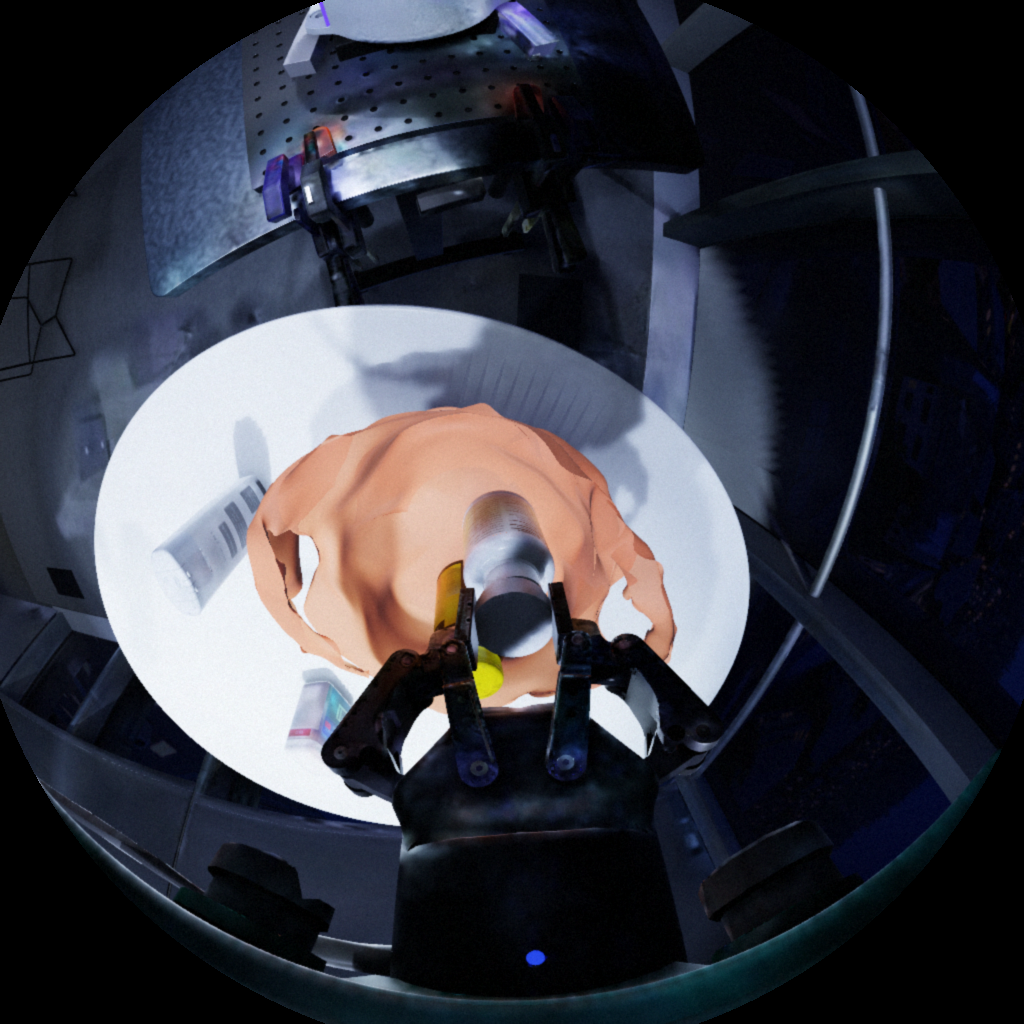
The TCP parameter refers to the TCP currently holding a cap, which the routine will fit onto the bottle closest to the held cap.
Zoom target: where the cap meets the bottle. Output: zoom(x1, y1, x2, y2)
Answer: zoom(440, 540, 560, 660)
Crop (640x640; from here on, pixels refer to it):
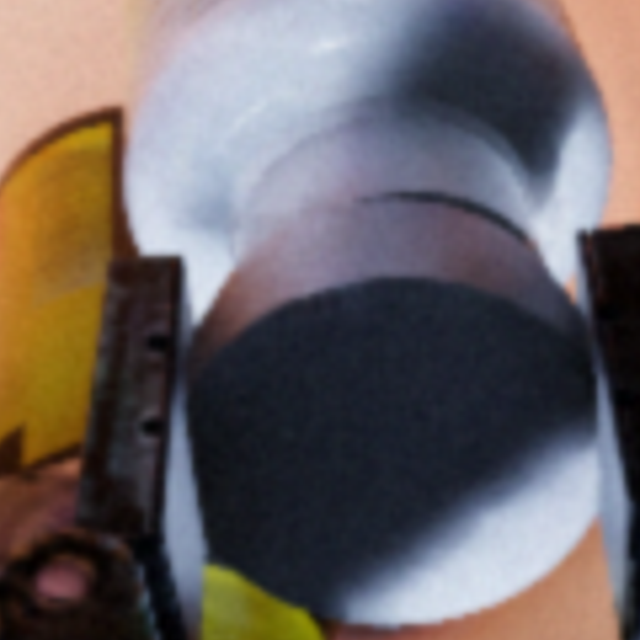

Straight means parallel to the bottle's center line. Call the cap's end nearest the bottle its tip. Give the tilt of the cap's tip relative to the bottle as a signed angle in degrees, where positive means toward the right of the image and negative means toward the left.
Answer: +4°

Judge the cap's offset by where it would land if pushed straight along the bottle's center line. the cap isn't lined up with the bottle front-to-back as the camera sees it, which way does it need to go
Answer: back, away from the camera

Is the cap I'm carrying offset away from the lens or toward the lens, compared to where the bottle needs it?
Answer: It's offset toward the lens.

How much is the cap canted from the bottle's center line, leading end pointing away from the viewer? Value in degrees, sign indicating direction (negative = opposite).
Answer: 8

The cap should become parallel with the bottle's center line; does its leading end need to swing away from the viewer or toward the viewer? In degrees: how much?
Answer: Toward, 8 deg

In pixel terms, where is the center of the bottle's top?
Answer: [399, 316]

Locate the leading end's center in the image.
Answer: [389, 363]

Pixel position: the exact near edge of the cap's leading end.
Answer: [359, 201]

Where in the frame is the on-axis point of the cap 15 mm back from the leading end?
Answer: [394, 454]

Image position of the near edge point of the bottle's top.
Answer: [375, 194]

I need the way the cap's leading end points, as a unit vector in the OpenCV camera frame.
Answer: [-0.03, -0.33, 0.95]

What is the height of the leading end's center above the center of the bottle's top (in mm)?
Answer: 14.0 mm

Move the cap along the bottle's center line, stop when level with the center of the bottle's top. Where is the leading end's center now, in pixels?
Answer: [372, 275]

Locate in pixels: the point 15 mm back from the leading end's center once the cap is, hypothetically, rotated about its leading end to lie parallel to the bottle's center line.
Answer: [410, 468]
